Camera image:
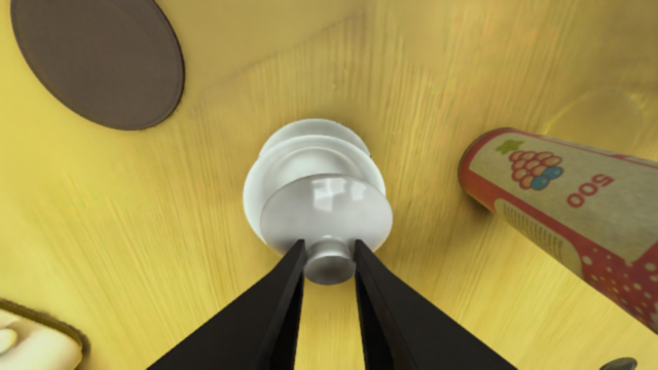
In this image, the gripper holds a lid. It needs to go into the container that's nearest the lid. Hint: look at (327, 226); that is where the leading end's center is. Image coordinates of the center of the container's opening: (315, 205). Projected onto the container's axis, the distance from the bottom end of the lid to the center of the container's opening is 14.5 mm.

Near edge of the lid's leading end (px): (325, 172)
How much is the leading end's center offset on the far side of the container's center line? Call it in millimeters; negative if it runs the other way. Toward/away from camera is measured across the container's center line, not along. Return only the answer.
5.8
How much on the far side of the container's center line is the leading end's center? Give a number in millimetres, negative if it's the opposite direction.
5.8
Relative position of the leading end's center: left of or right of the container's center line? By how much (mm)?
Right, 6.3 mm
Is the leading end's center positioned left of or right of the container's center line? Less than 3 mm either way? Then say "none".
Right
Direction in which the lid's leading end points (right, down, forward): [-0.06, -0.59, 0.80]
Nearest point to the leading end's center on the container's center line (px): (315, 218)
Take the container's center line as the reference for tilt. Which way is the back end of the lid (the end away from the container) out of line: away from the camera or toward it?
Away from the camera
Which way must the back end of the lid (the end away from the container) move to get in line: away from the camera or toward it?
Toward it
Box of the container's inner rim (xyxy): [248, 140, 381, 257]
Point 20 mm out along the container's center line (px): (315, 224)
